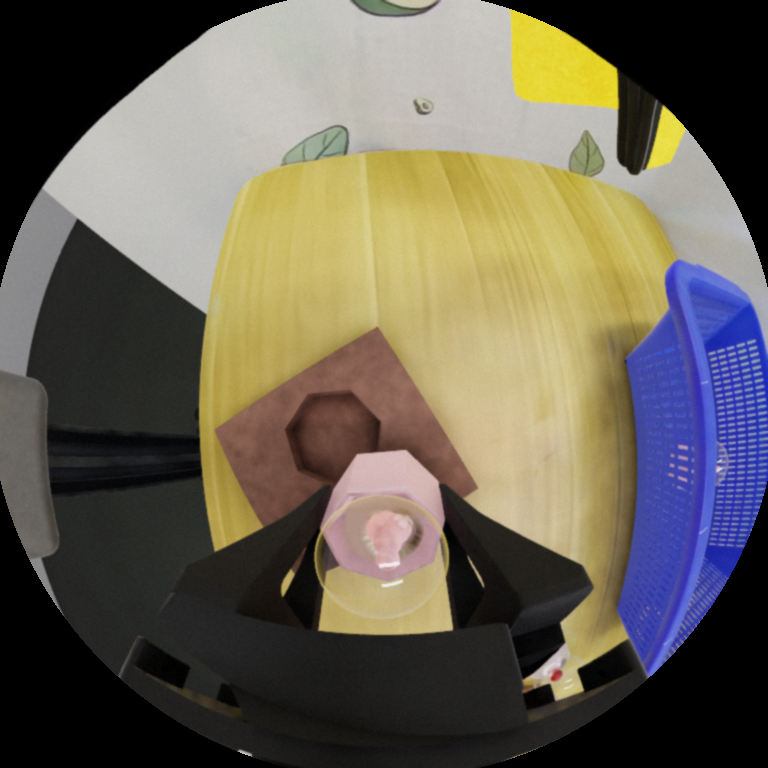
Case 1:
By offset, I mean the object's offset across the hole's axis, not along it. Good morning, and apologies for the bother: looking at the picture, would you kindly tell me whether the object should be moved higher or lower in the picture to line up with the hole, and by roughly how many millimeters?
Higher, by 27 mm
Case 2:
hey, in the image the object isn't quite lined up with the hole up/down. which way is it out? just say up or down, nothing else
down
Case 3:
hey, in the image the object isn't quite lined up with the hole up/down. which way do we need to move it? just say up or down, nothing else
up
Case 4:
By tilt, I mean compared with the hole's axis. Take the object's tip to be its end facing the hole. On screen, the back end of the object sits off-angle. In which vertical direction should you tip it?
Up
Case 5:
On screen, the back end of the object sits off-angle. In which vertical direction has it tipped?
Down
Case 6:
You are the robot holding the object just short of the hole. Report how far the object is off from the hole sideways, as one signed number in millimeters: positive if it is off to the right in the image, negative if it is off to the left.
+29 mm
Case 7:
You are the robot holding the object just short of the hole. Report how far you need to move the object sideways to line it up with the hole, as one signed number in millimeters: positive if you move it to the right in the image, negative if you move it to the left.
-29 mm
